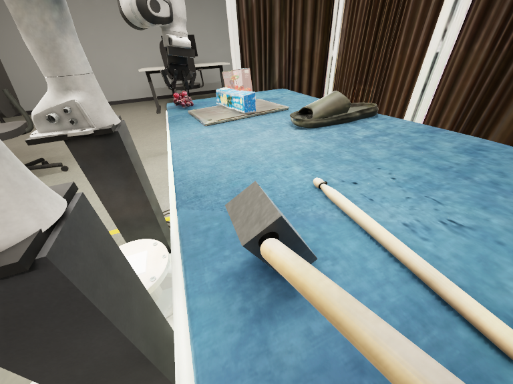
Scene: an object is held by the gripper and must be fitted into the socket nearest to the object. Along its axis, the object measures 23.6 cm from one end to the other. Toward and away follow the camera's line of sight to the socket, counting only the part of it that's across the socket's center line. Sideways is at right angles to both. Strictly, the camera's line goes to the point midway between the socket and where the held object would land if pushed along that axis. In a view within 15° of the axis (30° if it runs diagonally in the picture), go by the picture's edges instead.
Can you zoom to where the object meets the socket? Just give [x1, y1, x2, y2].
[200, 190, 340, 330]
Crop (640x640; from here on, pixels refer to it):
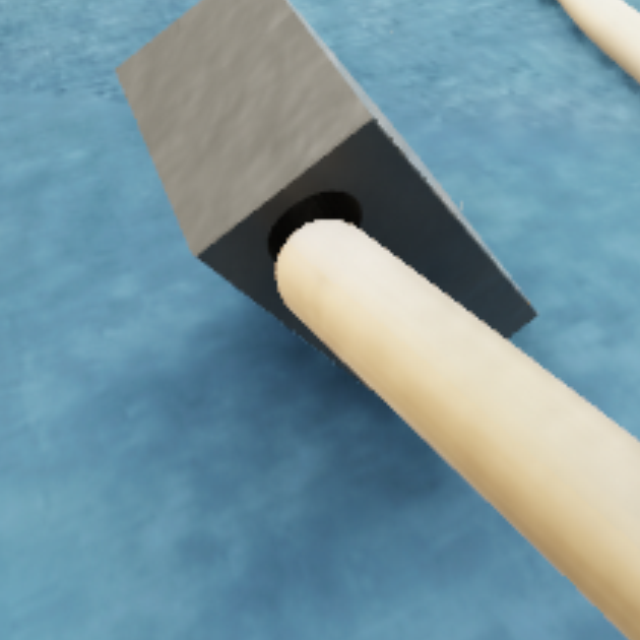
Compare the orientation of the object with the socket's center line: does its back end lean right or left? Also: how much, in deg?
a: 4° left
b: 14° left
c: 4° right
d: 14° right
d
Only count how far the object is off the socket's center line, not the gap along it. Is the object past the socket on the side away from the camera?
No
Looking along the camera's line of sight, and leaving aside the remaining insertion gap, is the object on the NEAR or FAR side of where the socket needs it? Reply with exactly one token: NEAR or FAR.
NEAR
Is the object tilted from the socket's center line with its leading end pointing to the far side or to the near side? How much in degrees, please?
Far side, 8°
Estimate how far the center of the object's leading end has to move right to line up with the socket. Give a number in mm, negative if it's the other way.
2.8
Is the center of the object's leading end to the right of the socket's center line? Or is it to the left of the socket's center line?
Left
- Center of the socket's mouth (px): (315, 230)
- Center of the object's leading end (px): (306, 253)
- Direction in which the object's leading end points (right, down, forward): [-0.50, -0.28, 0.82]
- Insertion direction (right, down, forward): [-0.36, -0.51, 0.78]
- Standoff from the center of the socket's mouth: 5.9 mm
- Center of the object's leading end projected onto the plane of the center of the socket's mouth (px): (291, 225)
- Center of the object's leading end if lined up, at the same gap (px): (331, 258)
